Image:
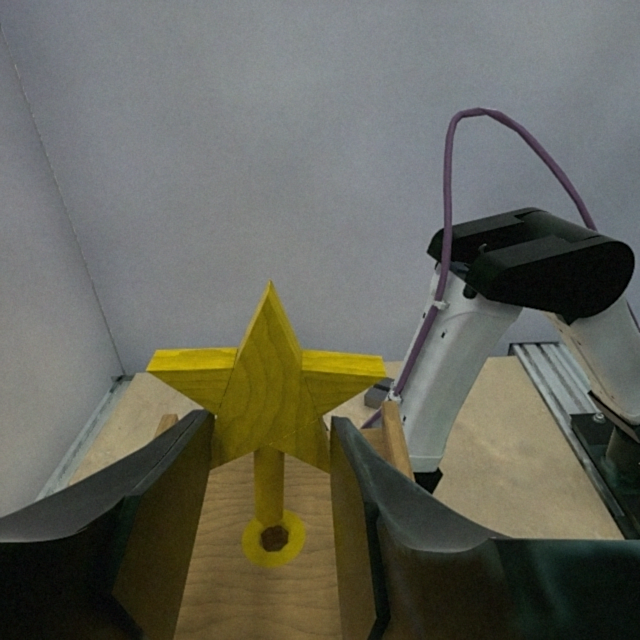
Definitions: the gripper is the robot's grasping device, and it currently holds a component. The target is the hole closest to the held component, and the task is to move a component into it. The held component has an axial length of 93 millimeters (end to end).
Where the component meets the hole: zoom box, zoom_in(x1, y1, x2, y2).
zoom_in(210, 460, 340, 590)
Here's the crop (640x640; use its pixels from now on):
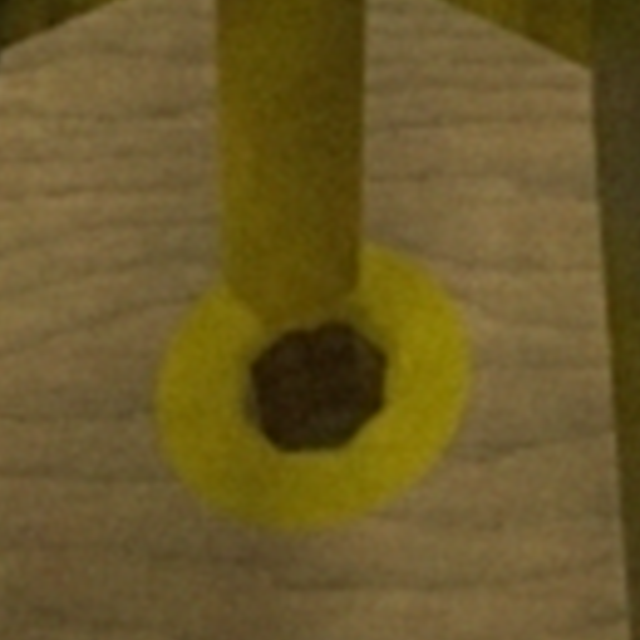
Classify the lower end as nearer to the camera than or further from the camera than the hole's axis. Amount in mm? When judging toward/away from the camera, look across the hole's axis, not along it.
Nearer, 0.1 mm
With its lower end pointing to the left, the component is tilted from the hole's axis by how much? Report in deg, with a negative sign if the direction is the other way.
7
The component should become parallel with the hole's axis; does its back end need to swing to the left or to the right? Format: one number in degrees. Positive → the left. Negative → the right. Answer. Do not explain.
7
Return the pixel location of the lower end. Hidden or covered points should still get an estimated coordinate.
(293, 285)
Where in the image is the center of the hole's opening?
(313, 377)
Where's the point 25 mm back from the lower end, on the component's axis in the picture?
(292, 42)
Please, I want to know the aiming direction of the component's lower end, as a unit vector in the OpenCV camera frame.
[-0.05, 0.88, 0.48]
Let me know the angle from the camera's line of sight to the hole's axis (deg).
35 deg
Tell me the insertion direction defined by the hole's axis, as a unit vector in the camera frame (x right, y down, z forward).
[0.07, 0.86, 0.51]
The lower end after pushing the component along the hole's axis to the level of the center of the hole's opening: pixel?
(312, 379)
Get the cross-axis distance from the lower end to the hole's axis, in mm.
0.2 mm
